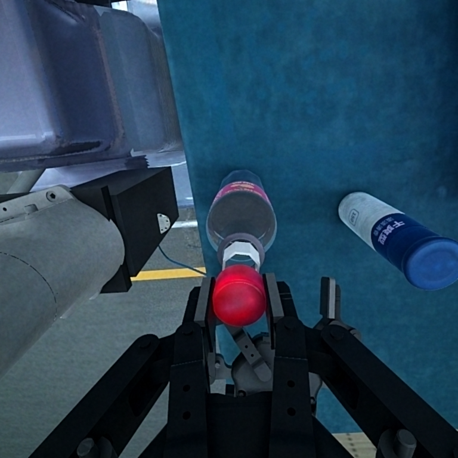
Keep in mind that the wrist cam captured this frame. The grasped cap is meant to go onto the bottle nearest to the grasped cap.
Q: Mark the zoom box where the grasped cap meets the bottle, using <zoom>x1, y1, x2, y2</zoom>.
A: <zoom>170, 220, 270, 320</zoom>
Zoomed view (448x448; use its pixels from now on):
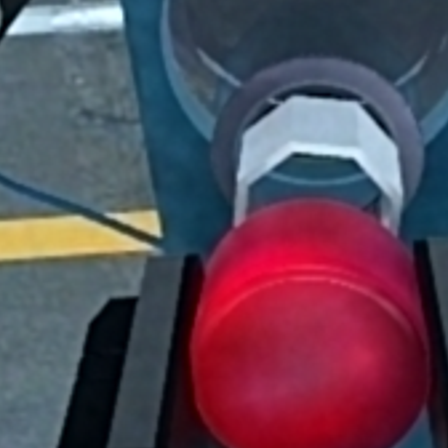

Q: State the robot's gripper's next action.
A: Swing the grasped cap's tail end 5° away from the viewer, pivoting on its leading end. Shift the grasped cap 9 mm toward the viewer. Then push it straight on.
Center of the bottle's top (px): (316, 219)
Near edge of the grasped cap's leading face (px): (313, 199)
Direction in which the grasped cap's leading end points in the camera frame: [0.05, -0.26, 0.96]
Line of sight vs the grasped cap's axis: 27°
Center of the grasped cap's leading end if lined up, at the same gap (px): (316, 244)
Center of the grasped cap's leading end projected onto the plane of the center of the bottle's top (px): (312, 275)
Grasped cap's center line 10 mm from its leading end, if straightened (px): (311, 344)
